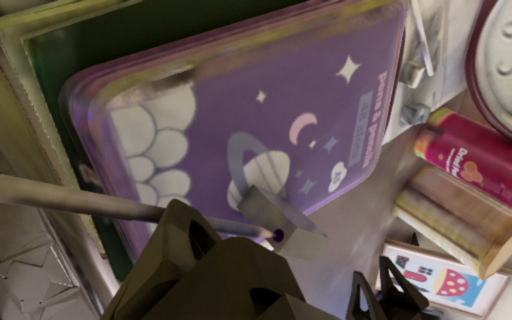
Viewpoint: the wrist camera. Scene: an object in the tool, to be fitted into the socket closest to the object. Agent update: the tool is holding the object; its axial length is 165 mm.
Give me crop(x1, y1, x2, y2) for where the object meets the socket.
crop(230, 180, 330, 280)
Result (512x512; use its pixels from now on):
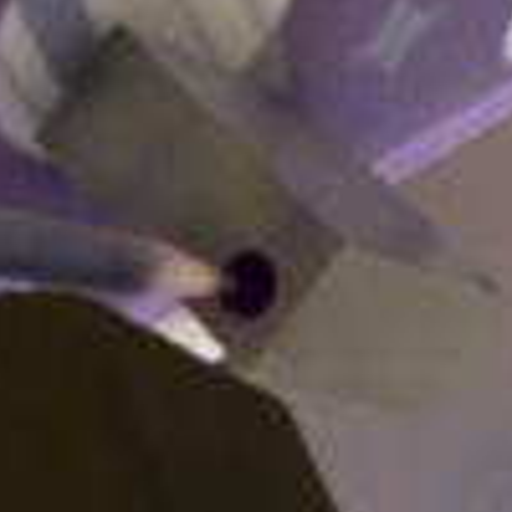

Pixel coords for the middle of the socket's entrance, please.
[247, 285]

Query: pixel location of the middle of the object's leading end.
[234, 284]

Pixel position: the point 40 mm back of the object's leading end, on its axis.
[55, 253]

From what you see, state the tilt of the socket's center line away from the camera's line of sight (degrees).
35.7°

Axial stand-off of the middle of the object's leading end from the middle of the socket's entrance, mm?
2.9 mm

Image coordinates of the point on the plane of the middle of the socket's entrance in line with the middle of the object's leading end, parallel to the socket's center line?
[247, 288]

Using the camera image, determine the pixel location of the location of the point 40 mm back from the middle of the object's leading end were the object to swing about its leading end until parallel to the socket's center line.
[25, 225]

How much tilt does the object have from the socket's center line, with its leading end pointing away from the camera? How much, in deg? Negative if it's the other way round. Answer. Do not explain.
7.2

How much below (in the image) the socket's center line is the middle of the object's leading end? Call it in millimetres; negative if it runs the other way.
0.4

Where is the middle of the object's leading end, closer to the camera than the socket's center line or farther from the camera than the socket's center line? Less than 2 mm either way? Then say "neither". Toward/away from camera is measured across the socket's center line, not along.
neither

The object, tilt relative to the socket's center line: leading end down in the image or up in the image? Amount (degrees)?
up, 2.9°

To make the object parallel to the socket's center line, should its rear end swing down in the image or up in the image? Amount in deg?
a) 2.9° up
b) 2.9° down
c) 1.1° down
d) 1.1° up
a
